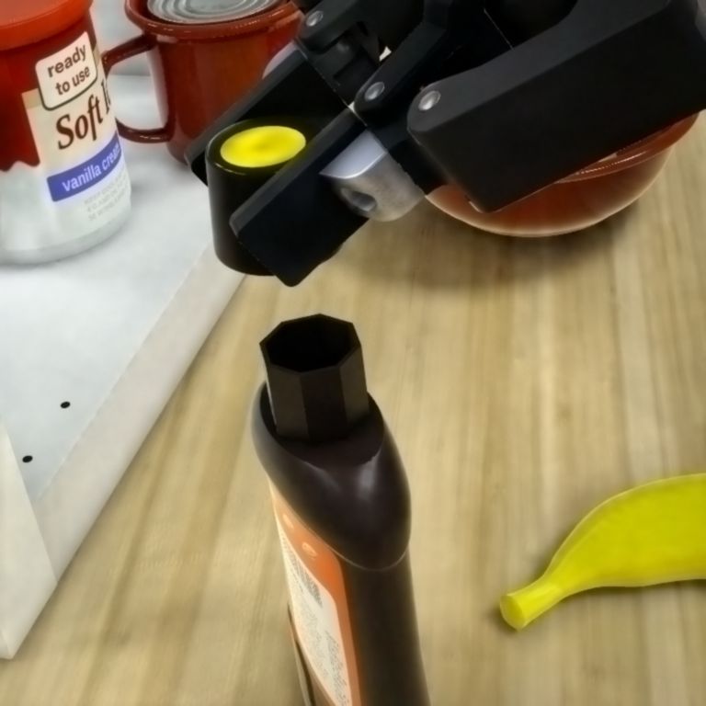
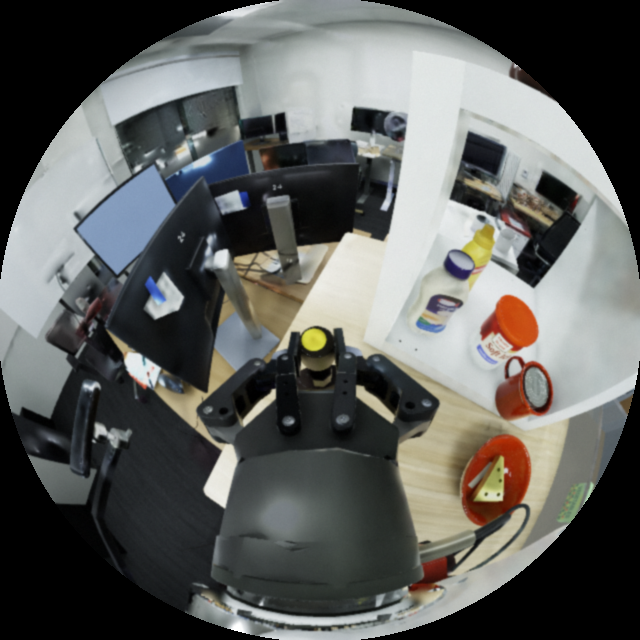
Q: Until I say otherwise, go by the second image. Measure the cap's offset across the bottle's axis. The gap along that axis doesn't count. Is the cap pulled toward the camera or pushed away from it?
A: pushed
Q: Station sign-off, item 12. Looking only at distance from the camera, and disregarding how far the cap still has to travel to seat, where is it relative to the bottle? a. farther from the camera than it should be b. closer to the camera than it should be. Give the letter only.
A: a
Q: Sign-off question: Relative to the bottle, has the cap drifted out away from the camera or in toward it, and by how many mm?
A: Out away from the camera, 3.2 mm
